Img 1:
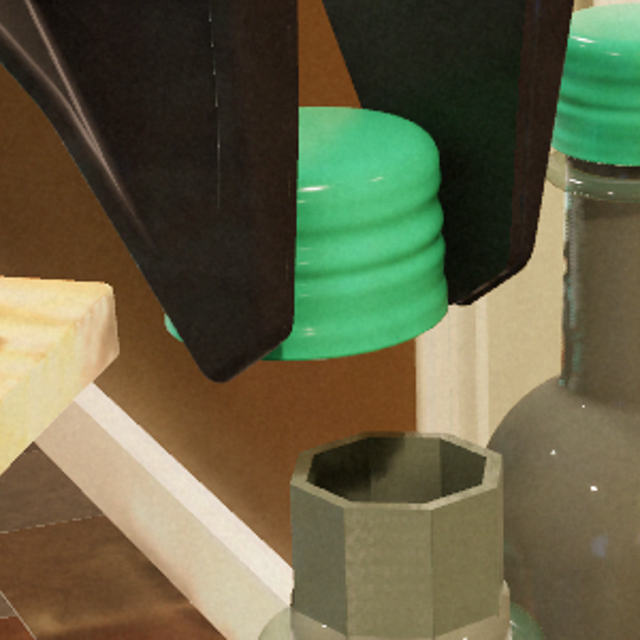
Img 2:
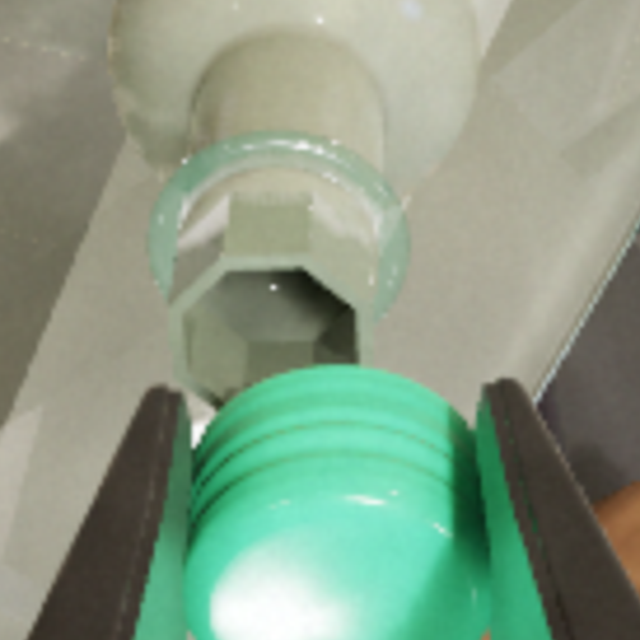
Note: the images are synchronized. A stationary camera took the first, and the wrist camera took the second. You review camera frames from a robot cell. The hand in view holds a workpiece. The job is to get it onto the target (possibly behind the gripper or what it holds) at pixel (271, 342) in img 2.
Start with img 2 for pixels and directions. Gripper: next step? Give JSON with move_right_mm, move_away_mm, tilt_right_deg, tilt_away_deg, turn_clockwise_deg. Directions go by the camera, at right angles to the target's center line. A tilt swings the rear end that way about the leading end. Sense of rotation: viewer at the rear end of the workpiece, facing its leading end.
{"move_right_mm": -6.5, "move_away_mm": -4.4, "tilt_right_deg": -1, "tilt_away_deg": -1, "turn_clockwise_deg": 0}
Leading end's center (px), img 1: (307, 314)
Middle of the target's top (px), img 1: (396, 469)
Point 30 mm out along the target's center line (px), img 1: (389, 155)
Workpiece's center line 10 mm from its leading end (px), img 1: (300, 209)
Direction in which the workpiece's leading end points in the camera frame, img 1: [0.05, 0.96, 0.28]
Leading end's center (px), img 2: (337, 483)
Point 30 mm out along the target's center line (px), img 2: (254, 551)
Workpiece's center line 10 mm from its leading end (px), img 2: (338, 559)
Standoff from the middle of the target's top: 15.2 mm
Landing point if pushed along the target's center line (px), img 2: (338, 384)
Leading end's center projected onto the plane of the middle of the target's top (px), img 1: (311, 471)
